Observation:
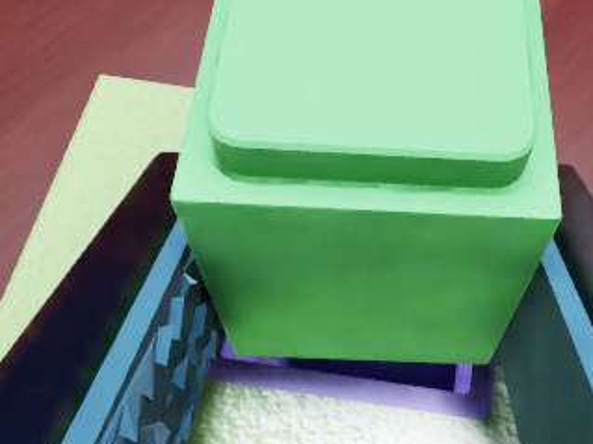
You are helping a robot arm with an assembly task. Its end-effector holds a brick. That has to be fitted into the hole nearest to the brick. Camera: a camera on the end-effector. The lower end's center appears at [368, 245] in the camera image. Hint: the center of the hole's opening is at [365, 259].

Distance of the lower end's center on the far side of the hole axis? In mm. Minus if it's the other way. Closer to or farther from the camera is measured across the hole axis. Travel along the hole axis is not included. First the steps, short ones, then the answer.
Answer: Lower end at [368, 245], hole at [365, 259]
Gap along the axis ≈ 3.6 mm
Pushed straight in, it lands at [368, 255]
Its miss has a component of 4.0 px away from the camera
Scale that way ≈ 6.68 px/mm
Offset = 4.0 / 6.68 = 0.6 mm
Answer: 0.6
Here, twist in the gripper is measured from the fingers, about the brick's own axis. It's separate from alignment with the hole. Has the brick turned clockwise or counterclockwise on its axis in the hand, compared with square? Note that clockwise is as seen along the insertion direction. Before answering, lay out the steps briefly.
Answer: Across its lower end, its midline runs from [250, 239] to [484, 250]
Square in the fingers, that would run from [250, 242] to [484, 247]
So it's rolled about 2° clockwise
Answer: Clockwise
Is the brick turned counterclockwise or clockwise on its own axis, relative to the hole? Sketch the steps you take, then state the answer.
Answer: Across its lower end, its midline runs from [250, 239] to [484, 250]
Matched to the hole, that would run from [253, 227] to [484, 262]
So it's rolled about 6° counterclockwise
Answer: Counterclockwise
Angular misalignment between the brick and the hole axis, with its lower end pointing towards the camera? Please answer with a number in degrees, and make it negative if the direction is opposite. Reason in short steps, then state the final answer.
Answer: Lower end at [368, 245]
30 mm back along its center line: [374, 113]
If it were straight, that would be at [370, 125]
The difference has a component of 12.4 px away from the camera
At about 8.32 px/mm, that's 12.4 / 8.32 = 1.5 mm
Its top leans asin(1.5 / 30) = 3° that way, so its lower end points towards the camera
Answer: 3
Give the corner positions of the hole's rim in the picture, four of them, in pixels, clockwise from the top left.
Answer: [277, 144], [489, 175], [469, 394], [220, 357]
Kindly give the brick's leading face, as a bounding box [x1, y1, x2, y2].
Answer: [232, 142, 489, 365]
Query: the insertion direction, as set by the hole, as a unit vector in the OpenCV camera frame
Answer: [-0.06, 0.50, 0.86]
